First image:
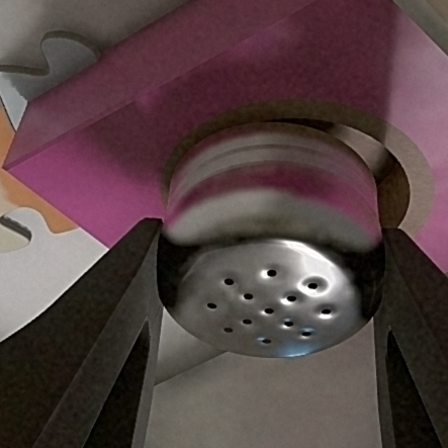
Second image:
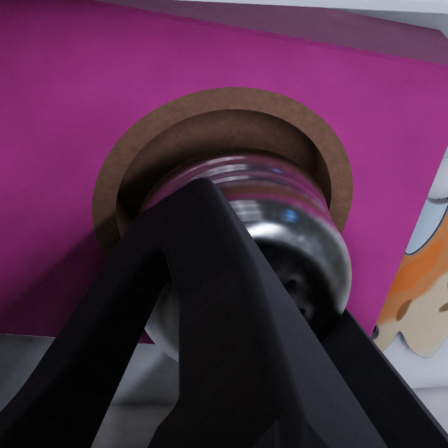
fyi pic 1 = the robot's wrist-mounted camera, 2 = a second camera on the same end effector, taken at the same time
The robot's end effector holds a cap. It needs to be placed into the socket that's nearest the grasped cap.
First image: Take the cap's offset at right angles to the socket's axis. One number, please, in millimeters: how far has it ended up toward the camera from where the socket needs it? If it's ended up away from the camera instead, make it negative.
+2.0 mm
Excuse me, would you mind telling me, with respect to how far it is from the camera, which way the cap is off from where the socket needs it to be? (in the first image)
Too near the camera
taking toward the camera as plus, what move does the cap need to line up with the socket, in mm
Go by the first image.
-2.0 mm
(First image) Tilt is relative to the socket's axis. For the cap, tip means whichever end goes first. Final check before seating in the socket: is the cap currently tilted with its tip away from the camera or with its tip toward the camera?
It is tilted with its tip 2° away from the camera.
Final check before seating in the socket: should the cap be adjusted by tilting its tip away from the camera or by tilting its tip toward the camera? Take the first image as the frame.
It should be adjusted by tilting its tip 2° toward the camera.
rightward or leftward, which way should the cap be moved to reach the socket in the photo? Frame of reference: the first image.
rightward
